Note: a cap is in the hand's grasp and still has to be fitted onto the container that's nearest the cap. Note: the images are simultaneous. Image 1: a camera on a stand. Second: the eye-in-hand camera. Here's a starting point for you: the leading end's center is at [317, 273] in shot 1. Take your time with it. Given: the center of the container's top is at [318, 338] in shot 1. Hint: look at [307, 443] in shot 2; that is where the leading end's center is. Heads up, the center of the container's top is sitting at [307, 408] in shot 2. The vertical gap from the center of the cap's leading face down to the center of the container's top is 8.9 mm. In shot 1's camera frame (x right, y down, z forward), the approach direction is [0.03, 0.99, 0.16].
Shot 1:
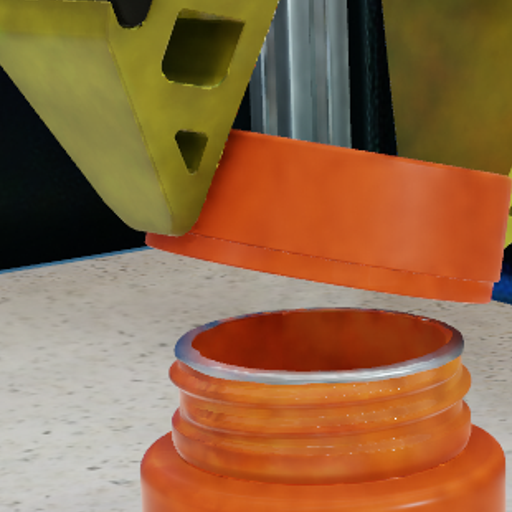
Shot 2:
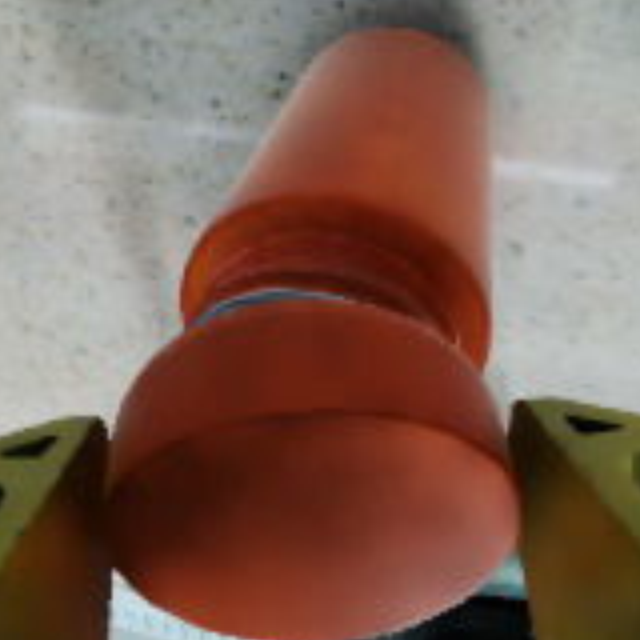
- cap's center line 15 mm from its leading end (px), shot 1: [334, 169]
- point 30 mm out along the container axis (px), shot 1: [312, 129]
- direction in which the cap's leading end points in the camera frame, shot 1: [-0.17, 0.99, 0.00]
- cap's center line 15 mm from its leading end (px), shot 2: [312, 533]
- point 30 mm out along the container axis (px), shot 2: [255, 579]
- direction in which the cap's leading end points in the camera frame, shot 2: [-0.08, -0.48, 0.88]
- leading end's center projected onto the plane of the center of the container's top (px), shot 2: [320, 398]
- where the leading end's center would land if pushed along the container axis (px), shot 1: [318, 333]
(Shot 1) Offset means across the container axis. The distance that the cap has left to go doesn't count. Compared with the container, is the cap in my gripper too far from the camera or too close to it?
It's too far from the camera.
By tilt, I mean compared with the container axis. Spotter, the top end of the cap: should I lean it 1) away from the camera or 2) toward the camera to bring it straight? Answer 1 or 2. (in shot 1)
2
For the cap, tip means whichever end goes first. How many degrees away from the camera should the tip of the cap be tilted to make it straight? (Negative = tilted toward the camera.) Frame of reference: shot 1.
9°
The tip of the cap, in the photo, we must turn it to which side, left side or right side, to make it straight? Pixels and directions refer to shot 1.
right
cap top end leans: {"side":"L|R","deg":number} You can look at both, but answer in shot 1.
{"side":"R","deg":11}
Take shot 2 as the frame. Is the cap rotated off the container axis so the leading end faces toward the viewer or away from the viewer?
away
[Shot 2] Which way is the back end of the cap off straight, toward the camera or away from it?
Toward the camera, by 3°.
